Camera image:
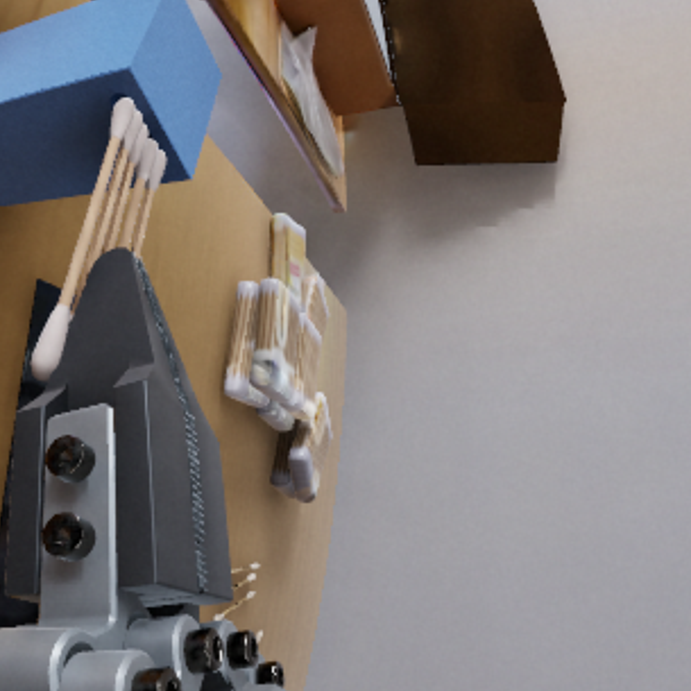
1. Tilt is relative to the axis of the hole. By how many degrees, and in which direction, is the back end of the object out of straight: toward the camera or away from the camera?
4°, toward the camera
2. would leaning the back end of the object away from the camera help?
yes
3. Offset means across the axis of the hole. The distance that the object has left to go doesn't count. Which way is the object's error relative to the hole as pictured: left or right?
Right
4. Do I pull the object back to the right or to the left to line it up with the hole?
left
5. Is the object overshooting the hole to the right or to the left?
right
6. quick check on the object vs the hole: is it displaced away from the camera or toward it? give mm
toward the camera, 3.6 mm
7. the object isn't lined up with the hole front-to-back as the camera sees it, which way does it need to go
back, away from the camera
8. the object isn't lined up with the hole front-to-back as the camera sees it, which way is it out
forward, toward the camera
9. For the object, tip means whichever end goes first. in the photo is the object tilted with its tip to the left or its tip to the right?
left
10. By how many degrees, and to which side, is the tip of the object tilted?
5° to the left
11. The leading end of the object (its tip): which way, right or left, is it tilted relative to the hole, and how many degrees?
Left, 5°
